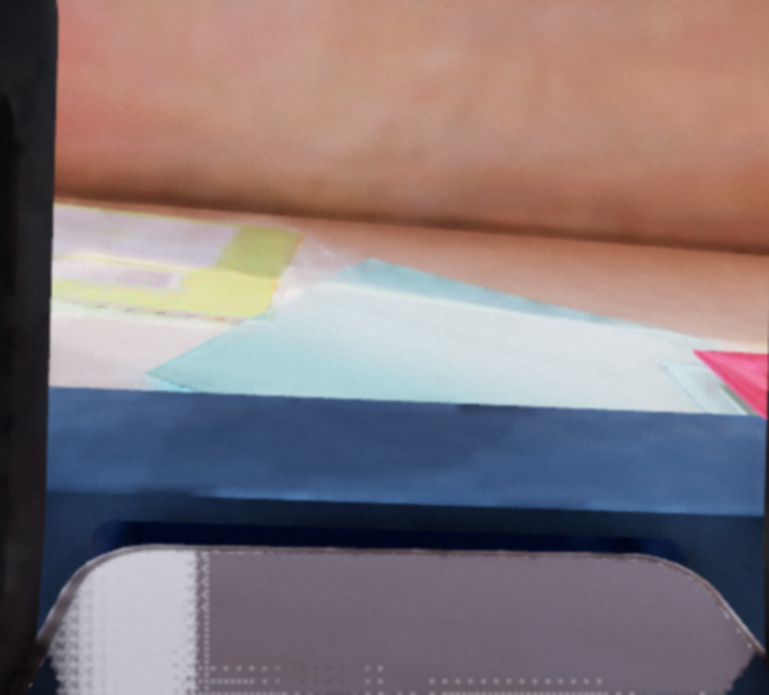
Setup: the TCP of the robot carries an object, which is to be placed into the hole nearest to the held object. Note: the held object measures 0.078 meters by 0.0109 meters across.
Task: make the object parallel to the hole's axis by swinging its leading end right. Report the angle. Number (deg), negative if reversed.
2
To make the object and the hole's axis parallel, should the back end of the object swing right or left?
left
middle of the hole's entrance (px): [392, 570]
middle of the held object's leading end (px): [393, 575]
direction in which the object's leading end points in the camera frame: [-0.05, -0.30, 0.95]
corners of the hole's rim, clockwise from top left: [86, 519], [693, 539], [673, 617], [93, 601]
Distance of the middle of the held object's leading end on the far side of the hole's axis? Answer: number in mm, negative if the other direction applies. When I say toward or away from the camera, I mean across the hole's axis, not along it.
-2.1
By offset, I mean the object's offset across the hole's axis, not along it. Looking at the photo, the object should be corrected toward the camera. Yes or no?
No
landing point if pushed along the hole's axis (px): [391, 557]
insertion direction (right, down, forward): [-0.03, -0.37, 0.93]
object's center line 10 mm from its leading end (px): [400, 624]
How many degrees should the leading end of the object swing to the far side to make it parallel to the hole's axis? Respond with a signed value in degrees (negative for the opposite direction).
-4
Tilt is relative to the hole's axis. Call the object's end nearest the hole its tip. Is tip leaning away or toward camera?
away
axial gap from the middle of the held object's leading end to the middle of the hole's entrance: 3.6 mm
